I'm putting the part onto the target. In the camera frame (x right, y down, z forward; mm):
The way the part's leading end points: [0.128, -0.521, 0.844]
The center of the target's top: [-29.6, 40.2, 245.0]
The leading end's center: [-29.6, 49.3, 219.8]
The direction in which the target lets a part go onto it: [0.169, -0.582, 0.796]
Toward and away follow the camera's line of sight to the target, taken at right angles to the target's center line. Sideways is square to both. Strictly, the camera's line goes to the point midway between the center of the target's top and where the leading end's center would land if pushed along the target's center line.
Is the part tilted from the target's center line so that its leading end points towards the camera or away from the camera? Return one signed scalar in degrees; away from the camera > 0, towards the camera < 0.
5.0
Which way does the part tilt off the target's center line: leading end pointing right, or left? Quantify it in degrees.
0.8 degrees left
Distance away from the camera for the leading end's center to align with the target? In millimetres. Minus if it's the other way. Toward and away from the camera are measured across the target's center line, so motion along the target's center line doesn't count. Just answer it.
8.5
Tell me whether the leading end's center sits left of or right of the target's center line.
Right
